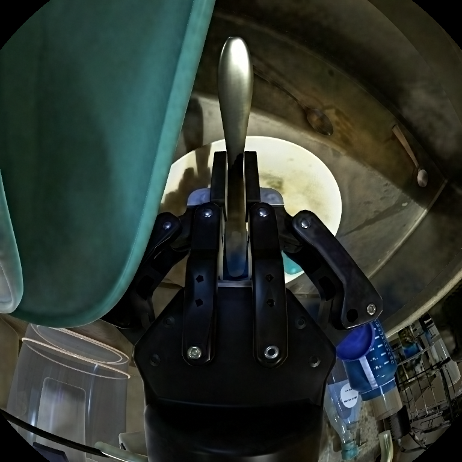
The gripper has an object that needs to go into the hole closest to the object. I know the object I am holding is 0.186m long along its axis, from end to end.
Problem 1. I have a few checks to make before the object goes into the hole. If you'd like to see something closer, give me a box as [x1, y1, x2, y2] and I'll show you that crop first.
[190, 220, 290, 320]
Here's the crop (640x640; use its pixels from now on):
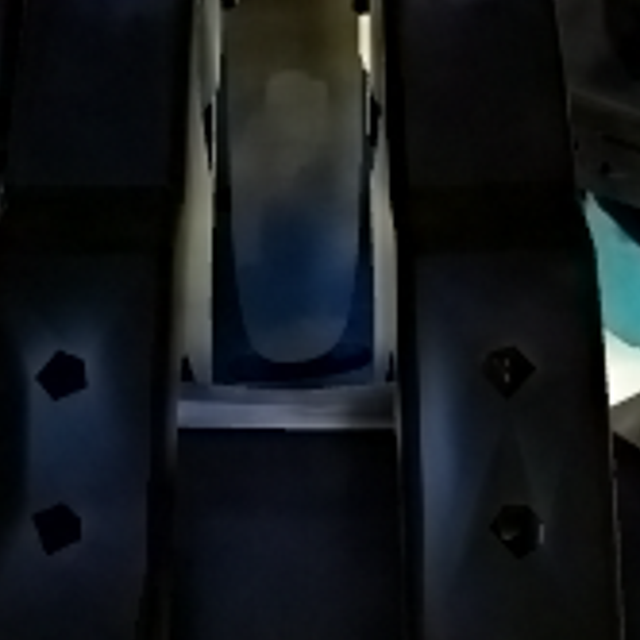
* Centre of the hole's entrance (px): (299, 362)
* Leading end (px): (296, 360)
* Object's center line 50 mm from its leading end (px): (297, 89)
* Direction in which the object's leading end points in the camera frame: [0.02, 0.80, 0.60]
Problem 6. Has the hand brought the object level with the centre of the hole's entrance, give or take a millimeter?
Yes
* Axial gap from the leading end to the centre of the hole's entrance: 0.1 cm
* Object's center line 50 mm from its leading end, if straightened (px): (295, 112)
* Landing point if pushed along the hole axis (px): (296, 363)
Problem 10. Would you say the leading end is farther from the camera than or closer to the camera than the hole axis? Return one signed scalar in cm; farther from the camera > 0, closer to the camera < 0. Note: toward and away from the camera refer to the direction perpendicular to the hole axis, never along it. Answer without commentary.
0.0
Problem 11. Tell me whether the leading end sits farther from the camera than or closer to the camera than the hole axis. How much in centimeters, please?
0.0 cm
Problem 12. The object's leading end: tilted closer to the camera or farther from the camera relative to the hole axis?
Closer
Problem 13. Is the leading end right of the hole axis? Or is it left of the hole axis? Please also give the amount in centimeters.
0.0 cm
